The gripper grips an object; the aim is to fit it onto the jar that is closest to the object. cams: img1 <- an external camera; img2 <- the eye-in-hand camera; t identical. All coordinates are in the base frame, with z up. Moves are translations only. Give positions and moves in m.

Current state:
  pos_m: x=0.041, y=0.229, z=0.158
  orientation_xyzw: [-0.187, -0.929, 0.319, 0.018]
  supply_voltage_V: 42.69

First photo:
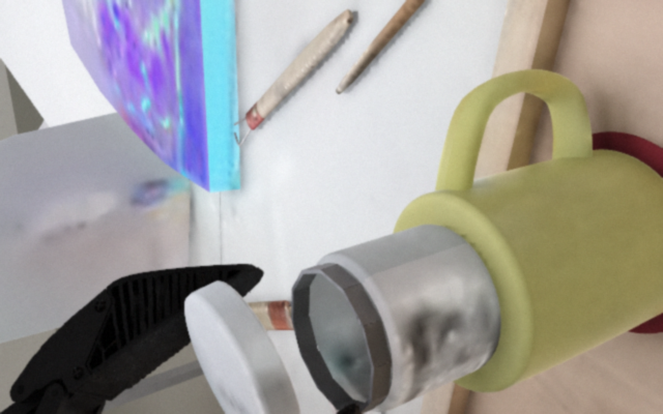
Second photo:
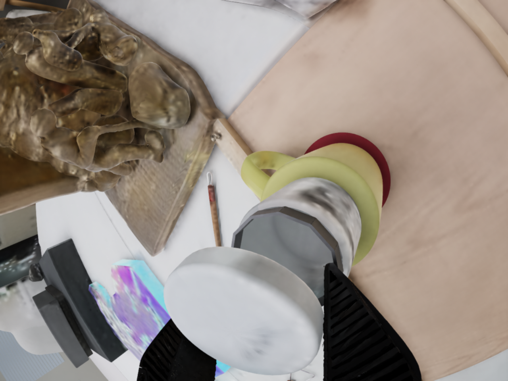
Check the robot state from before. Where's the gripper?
x=0.041, y=0.229, z=0.158
